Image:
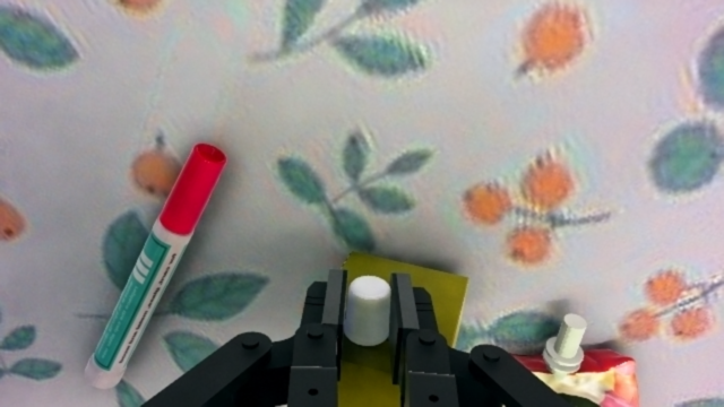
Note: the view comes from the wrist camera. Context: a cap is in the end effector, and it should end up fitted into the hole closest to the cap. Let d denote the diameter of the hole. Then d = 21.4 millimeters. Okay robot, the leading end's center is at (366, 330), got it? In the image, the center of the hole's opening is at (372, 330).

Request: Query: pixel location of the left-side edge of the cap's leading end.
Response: (344, 327)
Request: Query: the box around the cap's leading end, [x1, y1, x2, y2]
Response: [344, 314, 389, 346]
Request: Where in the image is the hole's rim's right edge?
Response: (401, 333)
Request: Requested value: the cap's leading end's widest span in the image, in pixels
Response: 45
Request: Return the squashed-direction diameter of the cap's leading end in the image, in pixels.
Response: 31
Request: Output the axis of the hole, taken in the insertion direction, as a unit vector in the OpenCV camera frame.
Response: [-0.07, 0.88, 0.47]
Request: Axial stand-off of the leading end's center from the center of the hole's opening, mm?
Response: 3 mm
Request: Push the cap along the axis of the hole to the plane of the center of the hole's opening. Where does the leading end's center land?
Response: (366, 336)
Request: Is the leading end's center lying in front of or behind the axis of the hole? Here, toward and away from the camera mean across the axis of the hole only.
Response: in front
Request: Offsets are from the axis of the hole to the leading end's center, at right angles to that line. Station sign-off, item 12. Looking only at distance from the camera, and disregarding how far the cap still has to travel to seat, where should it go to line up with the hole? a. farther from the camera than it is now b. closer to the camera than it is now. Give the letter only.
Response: a
